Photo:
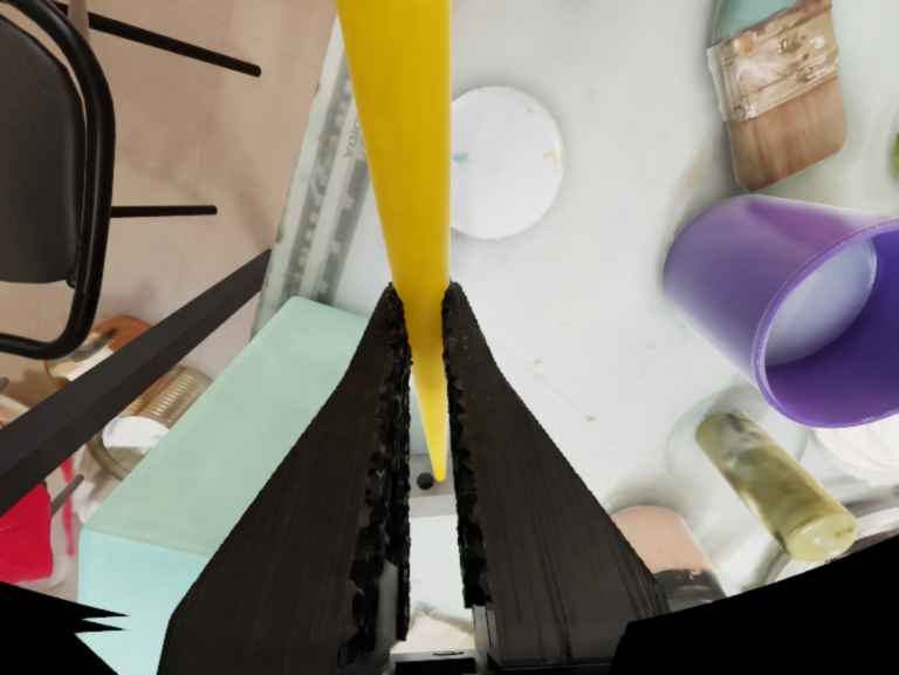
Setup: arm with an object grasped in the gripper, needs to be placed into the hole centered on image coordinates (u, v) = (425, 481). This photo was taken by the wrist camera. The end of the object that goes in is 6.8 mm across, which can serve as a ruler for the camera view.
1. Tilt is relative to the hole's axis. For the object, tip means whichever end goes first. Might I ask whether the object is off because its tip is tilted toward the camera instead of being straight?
No
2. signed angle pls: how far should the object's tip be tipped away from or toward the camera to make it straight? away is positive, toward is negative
-6°
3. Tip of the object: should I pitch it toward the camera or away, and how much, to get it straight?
Toward, 6°
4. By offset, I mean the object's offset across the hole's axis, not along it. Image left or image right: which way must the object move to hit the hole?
Image left
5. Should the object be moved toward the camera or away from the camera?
toward the camera
